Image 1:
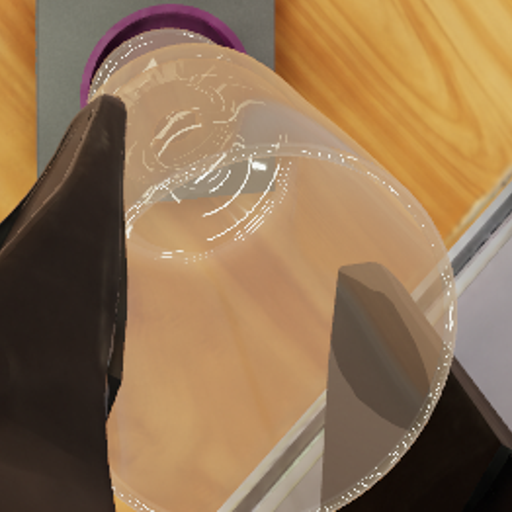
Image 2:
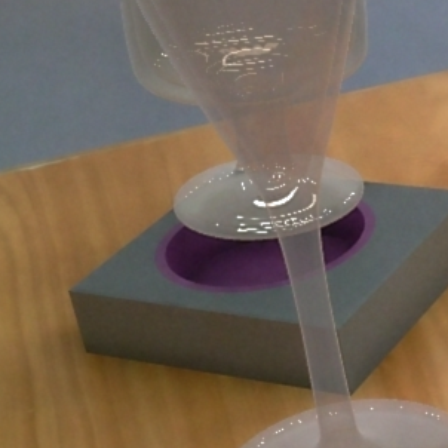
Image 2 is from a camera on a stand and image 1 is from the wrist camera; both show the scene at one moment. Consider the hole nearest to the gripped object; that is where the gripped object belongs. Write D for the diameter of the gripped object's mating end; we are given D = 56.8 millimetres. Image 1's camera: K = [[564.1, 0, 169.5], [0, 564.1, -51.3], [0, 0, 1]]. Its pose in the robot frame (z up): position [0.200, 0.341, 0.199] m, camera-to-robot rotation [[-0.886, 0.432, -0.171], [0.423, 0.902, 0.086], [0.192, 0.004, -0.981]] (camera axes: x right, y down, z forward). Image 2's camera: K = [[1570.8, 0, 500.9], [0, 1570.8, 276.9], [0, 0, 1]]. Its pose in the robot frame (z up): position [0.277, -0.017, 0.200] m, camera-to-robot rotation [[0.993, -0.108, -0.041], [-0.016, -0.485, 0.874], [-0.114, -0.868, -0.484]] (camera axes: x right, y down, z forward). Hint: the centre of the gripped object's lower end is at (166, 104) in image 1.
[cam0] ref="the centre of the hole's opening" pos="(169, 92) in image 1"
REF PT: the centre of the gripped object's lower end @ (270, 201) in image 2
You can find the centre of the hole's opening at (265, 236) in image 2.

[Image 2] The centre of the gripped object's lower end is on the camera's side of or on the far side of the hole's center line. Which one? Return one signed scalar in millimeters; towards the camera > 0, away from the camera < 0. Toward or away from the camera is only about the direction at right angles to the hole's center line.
1.0
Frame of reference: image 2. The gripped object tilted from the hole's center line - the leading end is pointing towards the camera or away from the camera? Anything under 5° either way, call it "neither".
neither
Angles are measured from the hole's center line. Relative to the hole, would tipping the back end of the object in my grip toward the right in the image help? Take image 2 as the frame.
No
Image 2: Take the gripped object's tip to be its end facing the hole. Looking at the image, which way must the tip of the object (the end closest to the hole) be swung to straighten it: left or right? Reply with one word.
right
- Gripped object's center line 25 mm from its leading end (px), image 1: (178, 131)
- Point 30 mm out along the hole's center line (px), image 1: (186, 115)
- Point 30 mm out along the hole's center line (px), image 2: (246, 147)
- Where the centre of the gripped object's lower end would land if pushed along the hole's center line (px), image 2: (277, 235)
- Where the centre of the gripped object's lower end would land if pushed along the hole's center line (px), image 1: (160, 96)
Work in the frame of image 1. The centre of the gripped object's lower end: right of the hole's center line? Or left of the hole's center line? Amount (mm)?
3.5 mm left
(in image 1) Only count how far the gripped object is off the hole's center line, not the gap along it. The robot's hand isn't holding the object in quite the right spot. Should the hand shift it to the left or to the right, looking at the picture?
It should shift it to the right.
